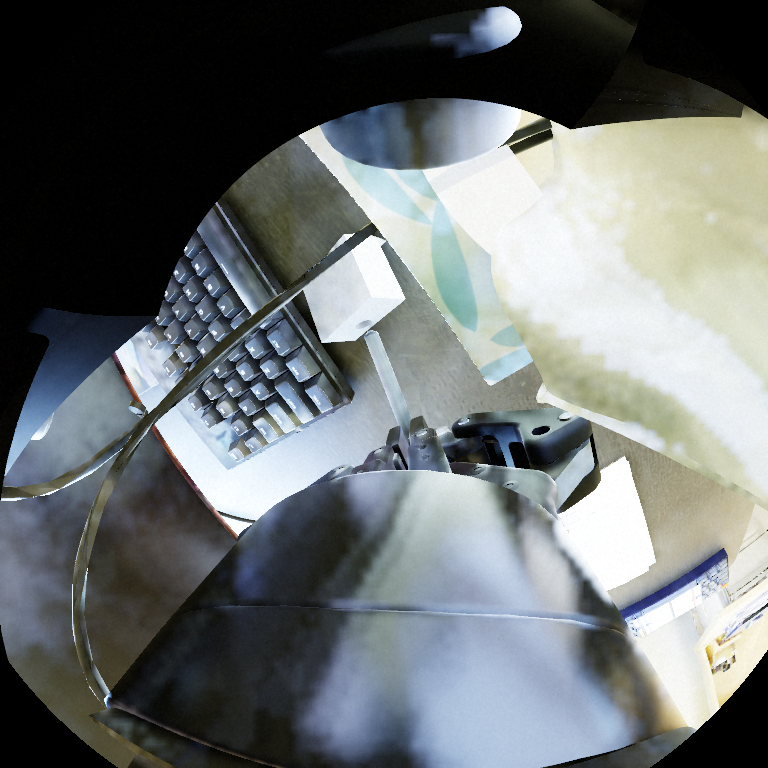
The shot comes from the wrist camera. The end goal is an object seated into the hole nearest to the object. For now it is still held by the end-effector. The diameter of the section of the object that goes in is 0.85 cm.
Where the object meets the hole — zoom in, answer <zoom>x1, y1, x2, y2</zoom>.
<zoom>330, 280, 430, 380</zoom>
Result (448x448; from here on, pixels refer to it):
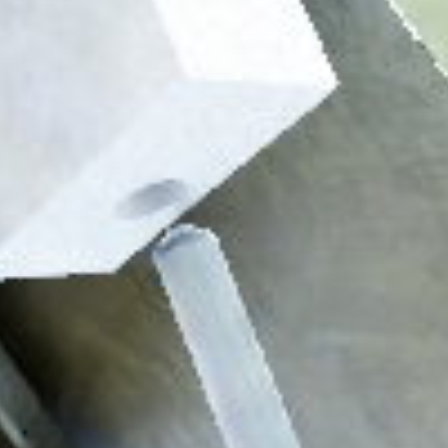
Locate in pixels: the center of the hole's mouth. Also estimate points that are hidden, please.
[150, 199]
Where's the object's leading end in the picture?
[177, 229]
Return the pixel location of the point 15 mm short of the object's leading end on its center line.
[217, 330]
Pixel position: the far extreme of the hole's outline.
[156, 212]
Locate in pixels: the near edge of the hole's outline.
[144, 185]
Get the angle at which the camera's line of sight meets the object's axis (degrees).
71
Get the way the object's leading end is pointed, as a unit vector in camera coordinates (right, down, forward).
[-0.36, -0.92, 0.17]
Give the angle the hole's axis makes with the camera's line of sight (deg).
69
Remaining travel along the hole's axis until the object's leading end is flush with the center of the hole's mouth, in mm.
1.8 mm
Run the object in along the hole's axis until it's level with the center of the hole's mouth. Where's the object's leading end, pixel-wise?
[172, 217]
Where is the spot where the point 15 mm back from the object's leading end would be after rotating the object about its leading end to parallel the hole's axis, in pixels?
[218, 329]
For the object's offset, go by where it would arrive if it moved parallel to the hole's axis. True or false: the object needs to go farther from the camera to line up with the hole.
False
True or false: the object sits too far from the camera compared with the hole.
True
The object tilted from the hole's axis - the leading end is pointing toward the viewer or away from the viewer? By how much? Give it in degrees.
0°
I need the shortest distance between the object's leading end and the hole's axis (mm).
9.2
